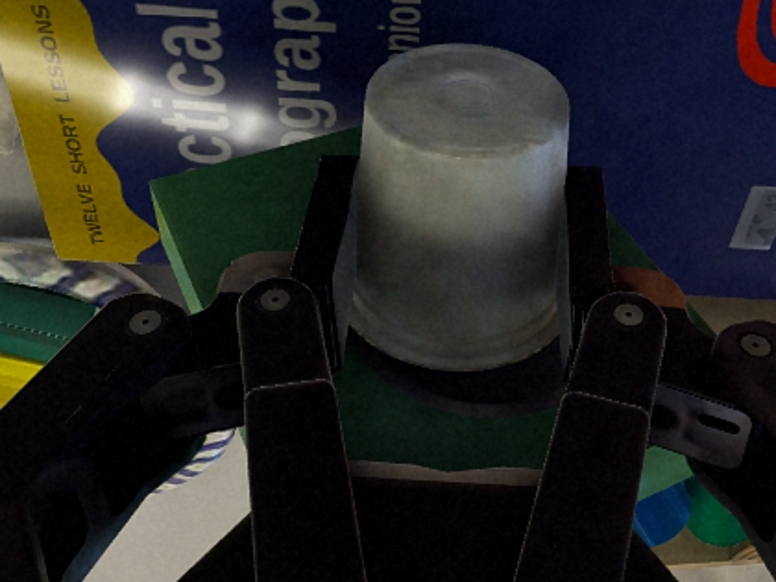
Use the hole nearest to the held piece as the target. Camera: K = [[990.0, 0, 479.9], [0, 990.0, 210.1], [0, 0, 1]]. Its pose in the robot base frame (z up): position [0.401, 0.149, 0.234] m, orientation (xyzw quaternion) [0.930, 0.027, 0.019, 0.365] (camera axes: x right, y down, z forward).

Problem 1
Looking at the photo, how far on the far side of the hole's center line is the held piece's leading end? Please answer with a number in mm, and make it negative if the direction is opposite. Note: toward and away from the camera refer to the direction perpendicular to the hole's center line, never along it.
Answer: +4.0
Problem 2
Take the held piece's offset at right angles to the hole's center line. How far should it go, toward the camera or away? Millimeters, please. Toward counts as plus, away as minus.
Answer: +4.0 mm
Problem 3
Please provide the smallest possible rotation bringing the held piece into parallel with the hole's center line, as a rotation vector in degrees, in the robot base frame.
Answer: [3, 0, 0]
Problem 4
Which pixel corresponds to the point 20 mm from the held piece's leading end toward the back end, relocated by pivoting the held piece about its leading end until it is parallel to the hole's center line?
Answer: (459, 207)
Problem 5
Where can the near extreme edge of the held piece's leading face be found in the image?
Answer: (445, 371)
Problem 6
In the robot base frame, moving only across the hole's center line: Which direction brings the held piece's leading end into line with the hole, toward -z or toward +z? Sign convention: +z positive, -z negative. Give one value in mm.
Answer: +4.4
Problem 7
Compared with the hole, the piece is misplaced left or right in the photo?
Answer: Left
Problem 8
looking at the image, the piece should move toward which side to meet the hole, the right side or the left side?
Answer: the right side
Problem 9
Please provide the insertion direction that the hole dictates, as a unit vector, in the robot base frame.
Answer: [0.00, -1.00, 0.00]
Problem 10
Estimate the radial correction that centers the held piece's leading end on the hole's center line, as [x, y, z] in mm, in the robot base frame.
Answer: [6.2, 0.0, 4.4]
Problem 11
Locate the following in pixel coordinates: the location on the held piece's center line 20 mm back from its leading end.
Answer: (460, 203)
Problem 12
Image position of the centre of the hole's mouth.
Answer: (484, 300)
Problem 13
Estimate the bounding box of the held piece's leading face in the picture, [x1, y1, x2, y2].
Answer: [333, 200, 575, 371]
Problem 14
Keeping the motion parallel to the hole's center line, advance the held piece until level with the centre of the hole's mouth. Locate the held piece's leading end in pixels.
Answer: (454, 283)
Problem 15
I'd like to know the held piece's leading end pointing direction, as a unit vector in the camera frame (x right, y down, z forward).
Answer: [-0.07, 0.76, 0.64]
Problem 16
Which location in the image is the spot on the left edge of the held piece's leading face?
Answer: (333, 267)
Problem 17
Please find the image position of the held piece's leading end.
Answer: (455, 278)
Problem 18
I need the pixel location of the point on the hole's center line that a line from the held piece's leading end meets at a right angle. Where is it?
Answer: (485, 294)
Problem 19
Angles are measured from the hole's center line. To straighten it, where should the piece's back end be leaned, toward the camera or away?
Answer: It should be leaned toward the camera.
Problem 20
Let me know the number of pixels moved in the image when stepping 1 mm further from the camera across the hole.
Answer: 3.6
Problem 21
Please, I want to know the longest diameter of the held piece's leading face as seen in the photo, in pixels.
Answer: 243
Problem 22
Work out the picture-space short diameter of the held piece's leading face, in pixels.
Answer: 170
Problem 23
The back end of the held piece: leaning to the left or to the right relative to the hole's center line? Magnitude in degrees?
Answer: 0.3° right
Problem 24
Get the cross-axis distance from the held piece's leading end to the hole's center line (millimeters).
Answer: 7.6
